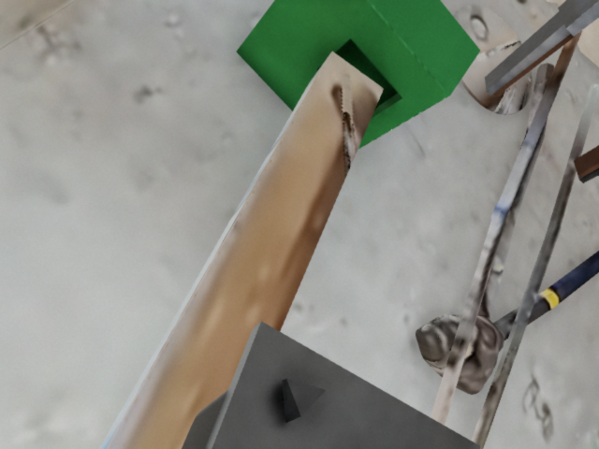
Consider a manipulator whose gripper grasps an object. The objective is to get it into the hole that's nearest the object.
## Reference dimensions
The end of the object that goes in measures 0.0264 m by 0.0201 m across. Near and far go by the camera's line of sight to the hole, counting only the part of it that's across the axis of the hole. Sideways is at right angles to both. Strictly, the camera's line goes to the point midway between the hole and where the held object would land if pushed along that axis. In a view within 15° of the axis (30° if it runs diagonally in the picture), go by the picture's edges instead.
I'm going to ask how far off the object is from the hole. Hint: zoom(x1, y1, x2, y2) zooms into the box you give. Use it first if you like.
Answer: zoom(170, 0, 460, 290)
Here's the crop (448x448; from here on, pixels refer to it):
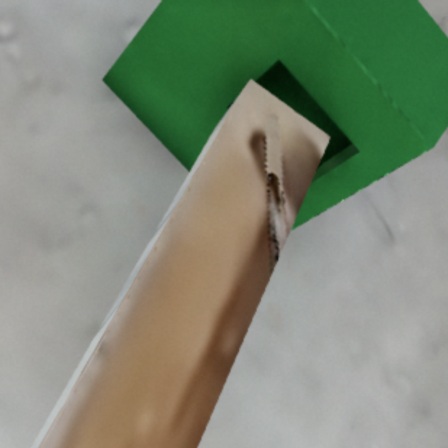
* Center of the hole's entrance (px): x=291, y=128
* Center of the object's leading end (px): x=272, y=130
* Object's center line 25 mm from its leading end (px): x=240, y=187
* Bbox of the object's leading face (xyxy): [216, 77, 330, 179]
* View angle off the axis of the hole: 45°
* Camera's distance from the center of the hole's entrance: 22.6 cm
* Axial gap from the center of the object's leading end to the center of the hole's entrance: 5.5 mm
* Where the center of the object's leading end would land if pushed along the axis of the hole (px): x=281, y=119
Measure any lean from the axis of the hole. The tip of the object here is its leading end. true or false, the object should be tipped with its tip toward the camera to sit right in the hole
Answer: true
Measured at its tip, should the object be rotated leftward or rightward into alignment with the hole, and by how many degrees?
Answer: Rightward, 8°
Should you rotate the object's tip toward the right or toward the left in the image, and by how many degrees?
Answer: Toward the right, 8°
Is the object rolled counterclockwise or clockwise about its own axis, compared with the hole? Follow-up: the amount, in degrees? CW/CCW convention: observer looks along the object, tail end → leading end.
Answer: 8° counterclockwise
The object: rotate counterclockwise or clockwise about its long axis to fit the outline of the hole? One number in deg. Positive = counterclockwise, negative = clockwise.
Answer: -8
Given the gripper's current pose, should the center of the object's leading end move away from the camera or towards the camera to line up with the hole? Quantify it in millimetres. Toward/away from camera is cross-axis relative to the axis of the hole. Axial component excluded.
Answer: 0.1 mm away
